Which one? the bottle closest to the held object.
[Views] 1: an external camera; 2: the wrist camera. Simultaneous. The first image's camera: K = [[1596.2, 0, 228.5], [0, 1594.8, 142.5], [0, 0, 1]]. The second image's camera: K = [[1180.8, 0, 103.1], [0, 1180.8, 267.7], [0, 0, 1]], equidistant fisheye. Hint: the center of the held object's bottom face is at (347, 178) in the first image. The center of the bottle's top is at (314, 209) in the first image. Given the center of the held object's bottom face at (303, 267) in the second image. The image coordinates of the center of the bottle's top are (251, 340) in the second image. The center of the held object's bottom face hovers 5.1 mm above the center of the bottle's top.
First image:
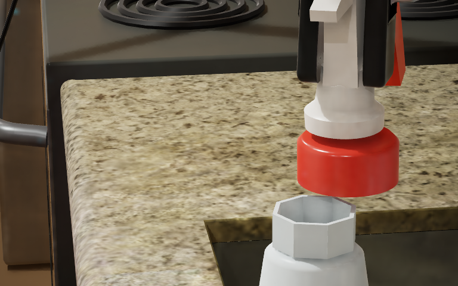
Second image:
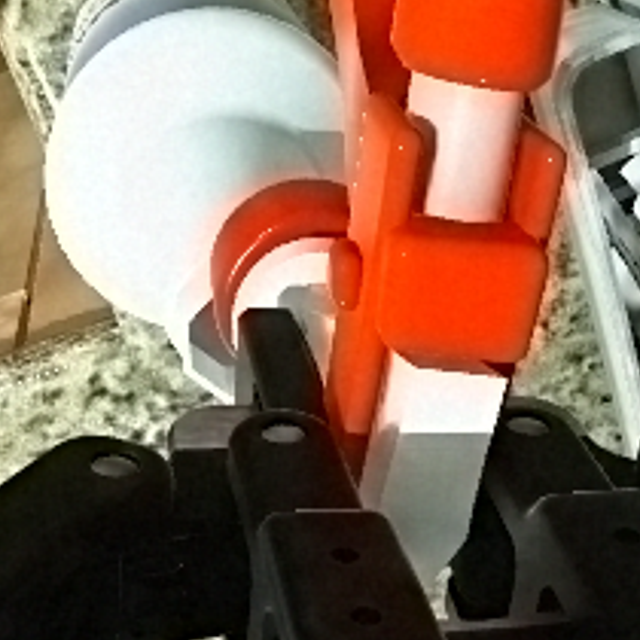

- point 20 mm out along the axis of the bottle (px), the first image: (315, 150)
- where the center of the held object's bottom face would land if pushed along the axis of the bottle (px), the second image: (299, 255)
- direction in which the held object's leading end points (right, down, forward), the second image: [0.01, -0.42, 0.91]
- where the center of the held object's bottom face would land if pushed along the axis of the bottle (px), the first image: (347, 193)
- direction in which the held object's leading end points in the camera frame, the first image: [0.02, 0.94, 0.34]
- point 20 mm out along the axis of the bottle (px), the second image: (264, 395)
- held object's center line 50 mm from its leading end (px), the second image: (353, 422)
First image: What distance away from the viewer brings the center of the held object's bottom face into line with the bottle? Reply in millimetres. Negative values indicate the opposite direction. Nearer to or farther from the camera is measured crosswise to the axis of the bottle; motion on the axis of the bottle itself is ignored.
-15
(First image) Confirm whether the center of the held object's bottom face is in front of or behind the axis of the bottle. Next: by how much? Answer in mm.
behind, 15 mm
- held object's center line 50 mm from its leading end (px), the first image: (348, 30)
